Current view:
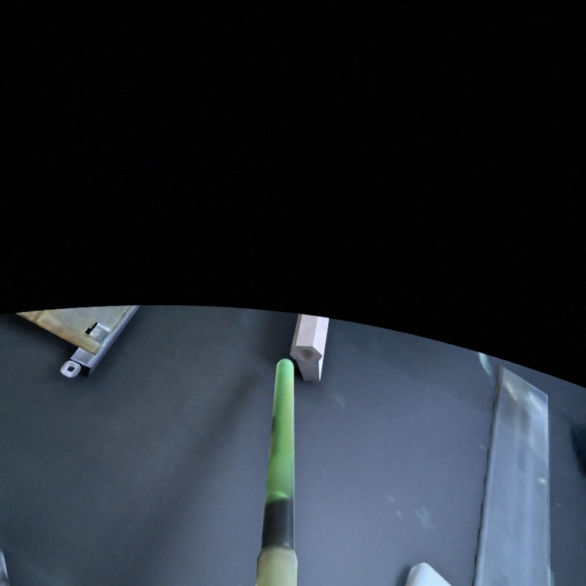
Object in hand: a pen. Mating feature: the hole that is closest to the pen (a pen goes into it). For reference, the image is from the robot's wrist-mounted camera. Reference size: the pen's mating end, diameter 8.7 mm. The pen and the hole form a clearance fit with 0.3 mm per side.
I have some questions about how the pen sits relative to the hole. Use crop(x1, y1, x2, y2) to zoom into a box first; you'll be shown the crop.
crop(230, 310, 340, 420)
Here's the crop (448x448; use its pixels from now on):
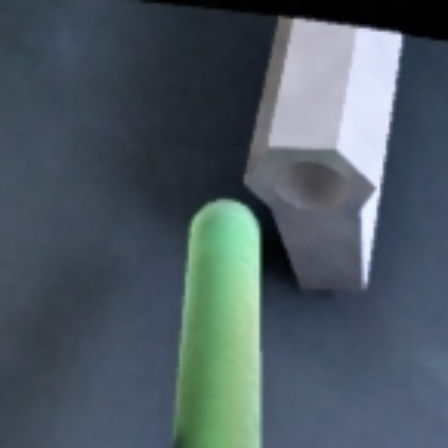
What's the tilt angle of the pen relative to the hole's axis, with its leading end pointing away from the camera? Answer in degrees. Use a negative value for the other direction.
17
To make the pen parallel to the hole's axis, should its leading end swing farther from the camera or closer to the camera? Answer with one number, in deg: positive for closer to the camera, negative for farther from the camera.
17
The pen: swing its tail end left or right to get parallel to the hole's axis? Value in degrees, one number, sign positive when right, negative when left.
-7
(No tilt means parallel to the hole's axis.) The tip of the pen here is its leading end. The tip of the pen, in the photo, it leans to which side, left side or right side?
left
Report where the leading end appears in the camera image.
(225, 220)
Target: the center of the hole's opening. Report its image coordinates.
(310, 186)
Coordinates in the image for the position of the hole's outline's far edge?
(305, 209)
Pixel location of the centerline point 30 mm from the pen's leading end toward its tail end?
(217, 401)
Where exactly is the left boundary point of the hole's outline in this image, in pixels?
(272, 178)
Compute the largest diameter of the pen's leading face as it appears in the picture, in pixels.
64 px
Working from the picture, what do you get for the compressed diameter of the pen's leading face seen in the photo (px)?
51 px
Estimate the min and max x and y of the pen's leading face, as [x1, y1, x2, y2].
[193, 194, 257, 245]
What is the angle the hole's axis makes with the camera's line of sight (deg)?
52°
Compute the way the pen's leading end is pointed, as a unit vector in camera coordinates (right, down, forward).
[0.01, -0.47, 0.88]
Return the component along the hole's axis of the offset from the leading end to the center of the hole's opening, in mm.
7.5 mm
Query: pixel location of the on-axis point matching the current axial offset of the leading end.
(301, 237)
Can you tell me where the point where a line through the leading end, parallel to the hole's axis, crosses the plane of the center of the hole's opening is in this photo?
(236, 170)
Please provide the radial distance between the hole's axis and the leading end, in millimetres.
9.1 mm
